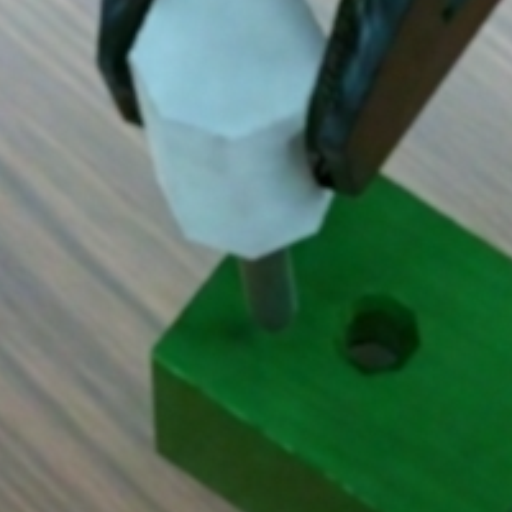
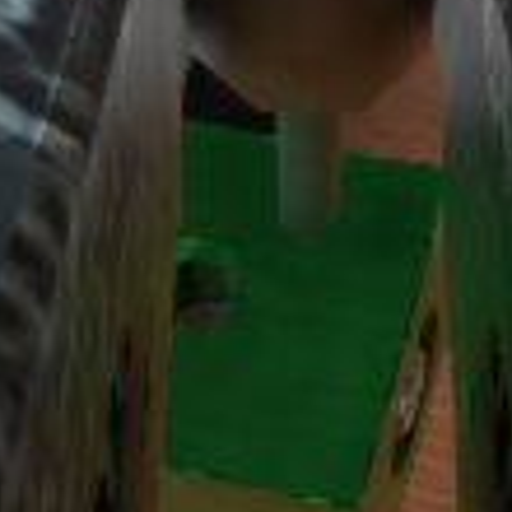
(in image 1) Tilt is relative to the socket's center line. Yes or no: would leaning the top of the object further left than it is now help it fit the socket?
no

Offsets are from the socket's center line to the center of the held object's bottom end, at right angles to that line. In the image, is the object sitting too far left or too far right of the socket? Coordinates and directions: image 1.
Left

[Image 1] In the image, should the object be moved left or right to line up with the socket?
Right

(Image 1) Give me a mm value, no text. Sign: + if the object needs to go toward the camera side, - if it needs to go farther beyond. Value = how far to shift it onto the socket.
-1.1

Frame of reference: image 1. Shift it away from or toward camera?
Away

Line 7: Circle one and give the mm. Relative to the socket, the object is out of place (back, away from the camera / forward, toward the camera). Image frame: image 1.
Forward, toward the camera, 1.1 mm
